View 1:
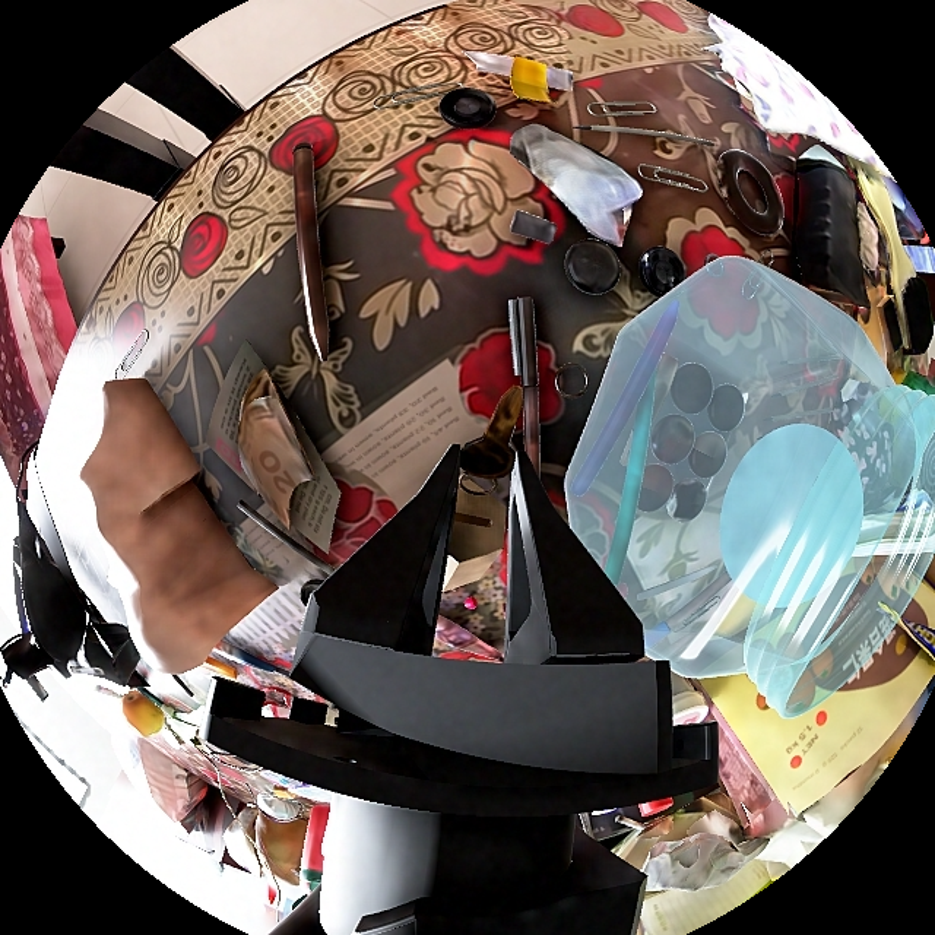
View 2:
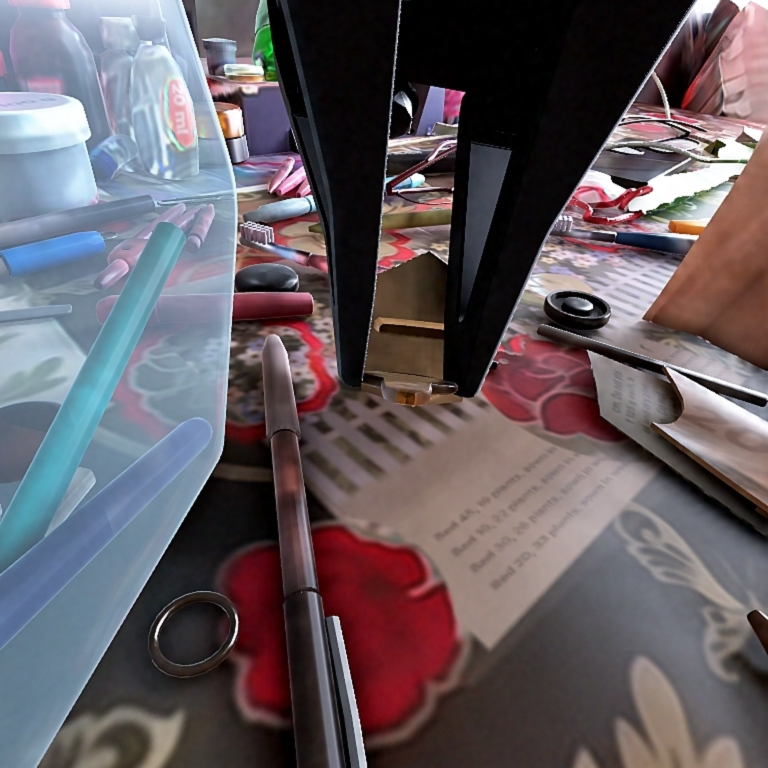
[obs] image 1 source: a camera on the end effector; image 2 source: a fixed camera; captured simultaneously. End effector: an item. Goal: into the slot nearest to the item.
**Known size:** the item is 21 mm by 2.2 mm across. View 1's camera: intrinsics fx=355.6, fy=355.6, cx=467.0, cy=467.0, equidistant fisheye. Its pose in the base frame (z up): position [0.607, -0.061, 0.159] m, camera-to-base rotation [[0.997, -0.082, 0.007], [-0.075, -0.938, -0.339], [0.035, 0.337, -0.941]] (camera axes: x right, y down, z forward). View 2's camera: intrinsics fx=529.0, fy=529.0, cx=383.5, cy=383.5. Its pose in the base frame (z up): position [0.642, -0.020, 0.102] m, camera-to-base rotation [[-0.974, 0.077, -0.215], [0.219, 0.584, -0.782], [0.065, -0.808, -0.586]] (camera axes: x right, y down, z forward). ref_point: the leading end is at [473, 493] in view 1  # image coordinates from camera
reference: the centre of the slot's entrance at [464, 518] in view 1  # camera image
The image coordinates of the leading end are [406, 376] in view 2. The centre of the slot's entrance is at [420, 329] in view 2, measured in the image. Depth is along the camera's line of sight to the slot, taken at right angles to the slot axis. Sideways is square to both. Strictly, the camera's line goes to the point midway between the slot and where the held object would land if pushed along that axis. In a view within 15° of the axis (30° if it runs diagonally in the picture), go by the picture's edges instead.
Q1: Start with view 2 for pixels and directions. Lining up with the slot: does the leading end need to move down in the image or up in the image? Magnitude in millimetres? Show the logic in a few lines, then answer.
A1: Leading end at [406, 376], slot at [420, 329]
Gap along the axis ≈ 0.5 mm
Pushed straight in, it lands at [406, 376]
Its miss has a component of 47.0 px down in the image
Scale that way ≈ 4.19 px/mm
Offset = 47.0 / 4.19 = 11.2 mm
Answer: up, 11.2 mm
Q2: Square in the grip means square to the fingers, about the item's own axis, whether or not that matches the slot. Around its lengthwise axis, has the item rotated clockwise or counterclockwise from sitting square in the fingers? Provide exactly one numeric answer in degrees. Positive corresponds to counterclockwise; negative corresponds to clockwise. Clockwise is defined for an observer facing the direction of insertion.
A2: -1
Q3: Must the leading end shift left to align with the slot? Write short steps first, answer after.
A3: Leading end at [406, 376], slot at [420, 329]
Gap along the axis ≈ 0.5 mm
Pushed straight in, it lands at [406, 376]
Its miss has a component of 14.2 px left
Scale that way ≈ 4.19 px/mm
Offset = 14.2 / 4.19 = 3.4 mm
Answer: no
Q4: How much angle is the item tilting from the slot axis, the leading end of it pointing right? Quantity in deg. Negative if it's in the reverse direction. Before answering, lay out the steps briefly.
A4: Leading end at [406, 376]
50 mm back along its center line: [406, 394]
If it were straight, that would be at [404, 386]
The difference has a component of 2.0 px right
At about 6.92 px/mm, that's 2.0 / 6.92 = 0.3 mm
Its rear end leans asin(0.3 / 50) = 0° that way
Answer: 0
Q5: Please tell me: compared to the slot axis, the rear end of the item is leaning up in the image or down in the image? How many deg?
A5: down, 1 degree
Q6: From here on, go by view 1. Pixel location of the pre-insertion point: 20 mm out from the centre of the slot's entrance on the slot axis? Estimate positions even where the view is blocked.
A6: [477, 490]
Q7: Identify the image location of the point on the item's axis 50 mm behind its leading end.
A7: [512, 400]
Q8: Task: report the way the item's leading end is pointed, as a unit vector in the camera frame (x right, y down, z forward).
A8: [-0.22, 0.60, 0.77]
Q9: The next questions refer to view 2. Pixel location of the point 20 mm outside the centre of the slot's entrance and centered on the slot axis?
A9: [422, 323]
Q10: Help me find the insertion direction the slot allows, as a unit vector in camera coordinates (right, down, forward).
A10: [0.05, -0.04, 1.00]
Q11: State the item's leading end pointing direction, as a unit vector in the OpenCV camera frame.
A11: [0.04, -0.07, 1.00]
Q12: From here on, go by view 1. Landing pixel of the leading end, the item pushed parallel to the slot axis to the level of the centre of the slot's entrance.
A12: [472, 494]
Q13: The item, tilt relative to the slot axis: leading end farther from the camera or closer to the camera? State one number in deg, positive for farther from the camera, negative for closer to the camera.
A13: -1
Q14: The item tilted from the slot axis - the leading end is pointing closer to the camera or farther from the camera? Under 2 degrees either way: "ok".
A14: ok
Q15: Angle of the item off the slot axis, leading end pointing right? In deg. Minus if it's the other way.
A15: +1
